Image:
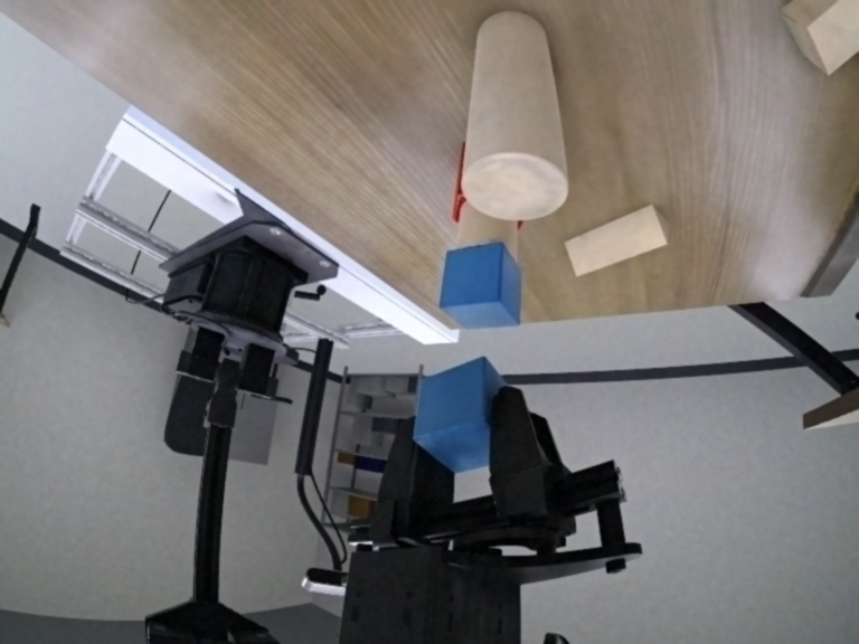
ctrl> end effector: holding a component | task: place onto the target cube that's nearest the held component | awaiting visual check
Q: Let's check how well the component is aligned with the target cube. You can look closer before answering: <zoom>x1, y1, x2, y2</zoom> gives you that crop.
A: <zoom>360, 190, 610, 440</zoom>
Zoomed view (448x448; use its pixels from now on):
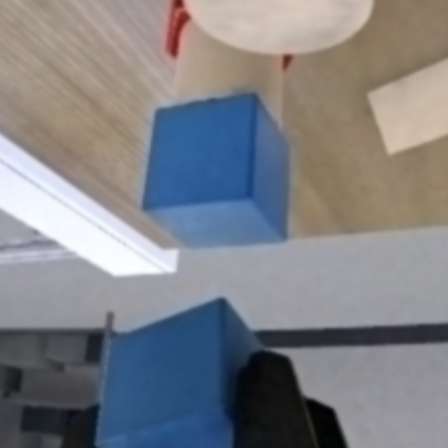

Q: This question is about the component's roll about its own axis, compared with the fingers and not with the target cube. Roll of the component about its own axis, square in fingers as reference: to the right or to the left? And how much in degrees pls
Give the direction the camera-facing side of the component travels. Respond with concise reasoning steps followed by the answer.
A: Across its leading end, its midline runs from [142, 375] to [257, 335]
Square in the fingers, that would run from [143, 377] to [255, 333]
So it's rolled about 3° to the right
=> Right, 3°

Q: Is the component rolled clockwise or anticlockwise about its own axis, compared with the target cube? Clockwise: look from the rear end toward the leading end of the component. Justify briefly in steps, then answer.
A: Across its leading end, its midline runs from [142, 375] to [257, 335]
Matched to the target cube, that would run from [138, 371] to [260, 340]
So it's rolled about 7° anticlockwise
=> Anticlockwise

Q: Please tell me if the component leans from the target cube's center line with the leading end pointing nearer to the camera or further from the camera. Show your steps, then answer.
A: If it were straight, the component would be seen about 79° from end-on
It's seen about 50° from end-on
Its rear end leans 79 - 50 = 29° nearer to the camera, so its leading end points further from the camera
=> Further

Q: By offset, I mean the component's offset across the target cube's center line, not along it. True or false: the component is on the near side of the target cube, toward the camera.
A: True

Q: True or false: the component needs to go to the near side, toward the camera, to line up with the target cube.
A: False

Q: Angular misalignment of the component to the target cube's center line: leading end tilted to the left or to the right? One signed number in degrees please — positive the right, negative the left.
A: -4
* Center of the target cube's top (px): [217, 227]
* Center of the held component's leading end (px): [197, 356]
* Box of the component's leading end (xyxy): [105, 292, 285, 408]
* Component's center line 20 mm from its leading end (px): [196, 429]
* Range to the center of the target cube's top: 17.3 cm
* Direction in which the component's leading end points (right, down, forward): [0.08, -0.65, 0.76]
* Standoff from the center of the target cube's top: 33.4 mm
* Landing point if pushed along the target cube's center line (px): [210, 220]
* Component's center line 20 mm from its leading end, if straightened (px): [188, 444]
